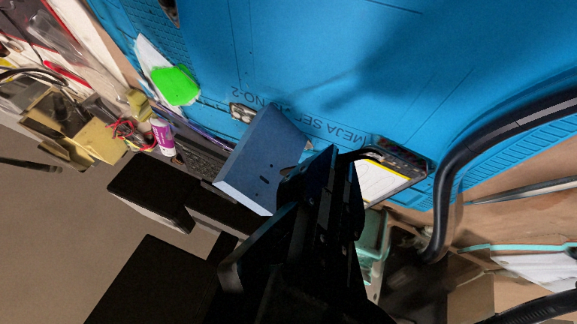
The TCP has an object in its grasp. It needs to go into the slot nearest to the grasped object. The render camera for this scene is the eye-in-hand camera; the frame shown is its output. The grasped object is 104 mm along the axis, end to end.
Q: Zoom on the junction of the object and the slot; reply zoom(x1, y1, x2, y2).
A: zoom(230, 130, 330, 230)
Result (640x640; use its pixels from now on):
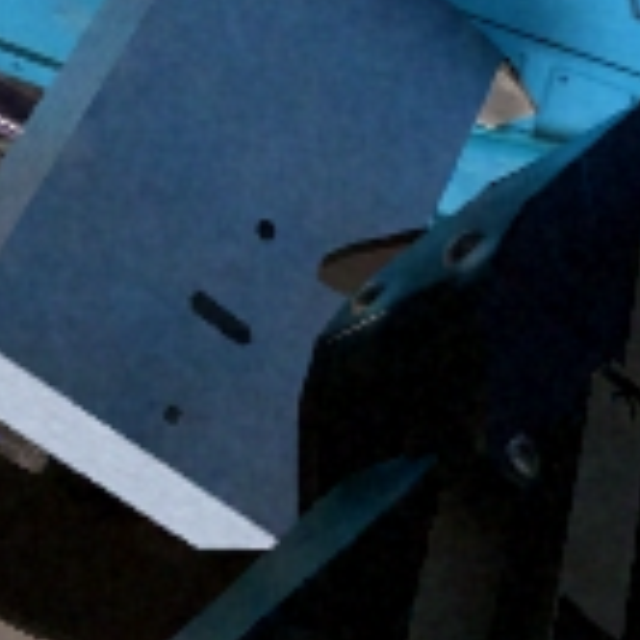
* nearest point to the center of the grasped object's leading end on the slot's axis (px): x=318, y=298
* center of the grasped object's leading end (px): x=329, y=279
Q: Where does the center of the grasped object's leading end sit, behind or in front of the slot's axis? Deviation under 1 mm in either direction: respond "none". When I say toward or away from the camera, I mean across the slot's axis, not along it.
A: behind
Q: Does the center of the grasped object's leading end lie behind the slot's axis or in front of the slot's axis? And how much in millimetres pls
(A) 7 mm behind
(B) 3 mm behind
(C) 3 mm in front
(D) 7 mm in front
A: B
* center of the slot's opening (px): x=221, y=318
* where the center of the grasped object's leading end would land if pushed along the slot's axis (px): x=232, y=302
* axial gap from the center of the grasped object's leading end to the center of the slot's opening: 27 mm
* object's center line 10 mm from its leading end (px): x=366, y=271
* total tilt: 4.9°
